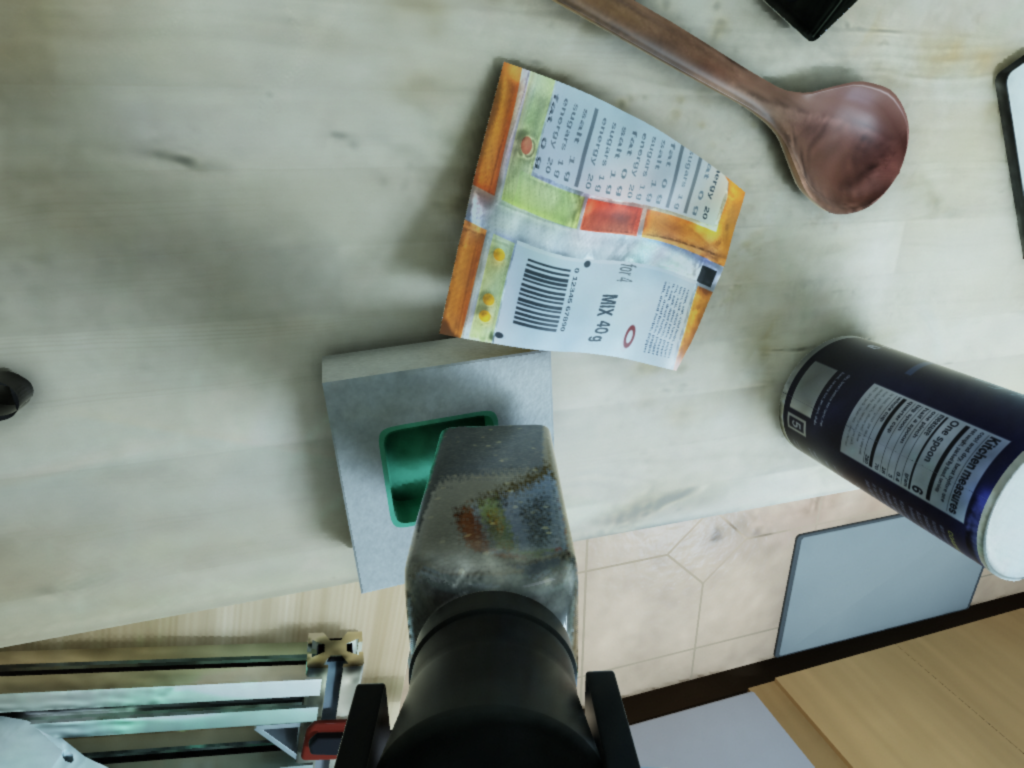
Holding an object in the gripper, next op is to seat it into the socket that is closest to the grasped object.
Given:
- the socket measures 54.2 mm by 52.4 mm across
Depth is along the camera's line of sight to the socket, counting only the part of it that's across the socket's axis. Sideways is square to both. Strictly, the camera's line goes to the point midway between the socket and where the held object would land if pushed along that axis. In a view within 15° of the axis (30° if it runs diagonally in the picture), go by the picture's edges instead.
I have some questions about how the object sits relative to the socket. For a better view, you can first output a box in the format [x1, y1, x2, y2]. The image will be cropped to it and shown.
[290, 228, 830, 768]
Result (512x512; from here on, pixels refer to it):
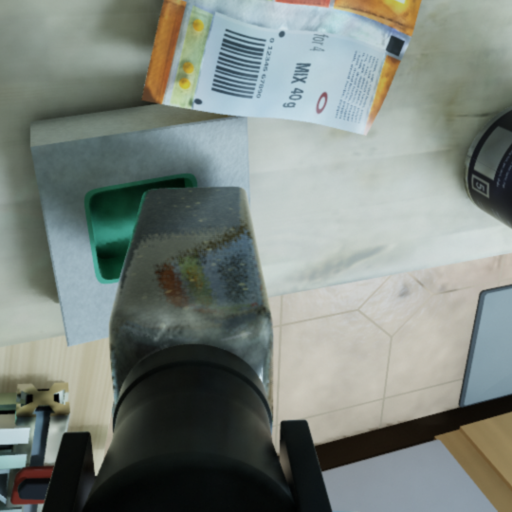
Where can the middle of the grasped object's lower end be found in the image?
(196, 232)
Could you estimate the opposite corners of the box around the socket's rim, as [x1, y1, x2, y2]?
[87, 175, 199, 282]
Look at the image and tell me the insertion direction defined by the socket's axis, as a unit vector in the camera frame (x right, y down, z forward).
[-0.28, -0.34, 0.90]
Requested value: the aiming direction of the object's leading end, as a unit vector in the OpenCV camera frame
[-0.01, -0.29, 0.96]
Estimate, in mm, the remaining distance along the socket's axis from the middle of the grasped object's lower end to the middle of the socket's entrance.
12.8 mm
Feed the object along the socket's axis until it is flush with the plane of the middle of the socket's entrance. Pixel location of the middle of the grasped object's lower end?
(190, 221)
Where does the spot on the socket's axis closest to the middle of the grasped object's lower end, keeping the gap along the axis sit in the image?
(150, 241)
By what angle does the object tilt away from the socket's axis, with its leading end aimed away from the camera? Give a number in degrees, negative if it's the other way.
10
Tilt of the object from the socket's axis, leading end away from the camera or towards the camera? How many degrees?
Away, 10°
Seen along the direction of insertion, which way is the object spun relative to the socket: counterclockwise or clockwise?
It's spun clockwise.
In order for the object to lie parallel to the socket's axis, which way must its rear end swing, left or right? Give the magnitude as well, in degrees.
Right, 13°
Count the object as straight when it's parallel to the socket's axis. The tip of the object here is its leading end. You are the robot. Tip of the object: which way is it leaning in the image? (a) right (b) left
a
